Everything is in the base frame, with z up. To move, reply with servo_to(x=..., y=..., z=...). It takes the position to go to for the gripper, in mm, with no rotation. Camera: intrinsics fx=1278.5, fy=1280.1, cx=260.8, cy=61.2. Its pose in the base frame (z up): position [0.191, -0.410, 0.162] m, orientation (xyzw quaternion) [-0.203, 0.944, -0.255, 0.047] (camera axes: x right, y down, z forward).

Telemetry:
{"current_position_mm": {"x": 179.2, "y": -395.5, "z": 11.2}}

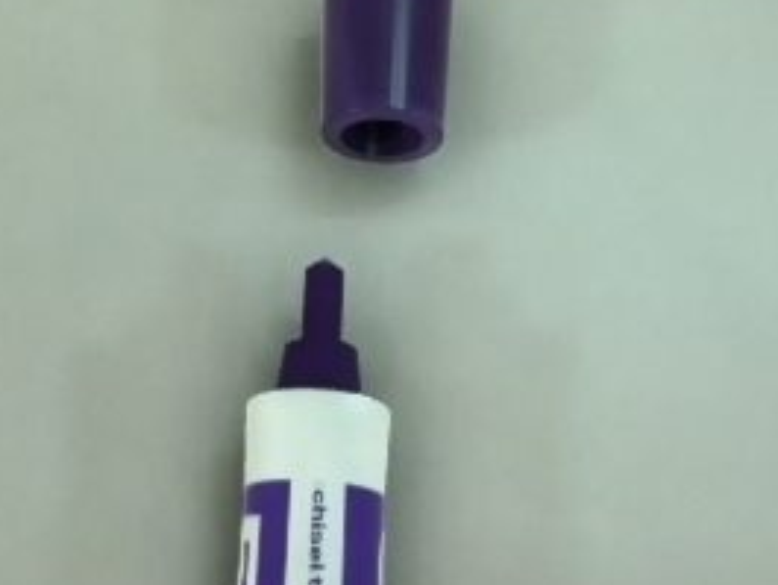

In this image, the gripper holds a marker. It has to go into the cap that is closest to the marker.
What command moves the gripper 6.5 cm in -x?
servo_to(x=114.2, y=-395.5, z=11.2)
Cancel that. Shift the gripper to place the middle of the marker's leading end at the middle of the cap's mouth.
servo_to(x=178.7, y=-414.0, z=11.2)
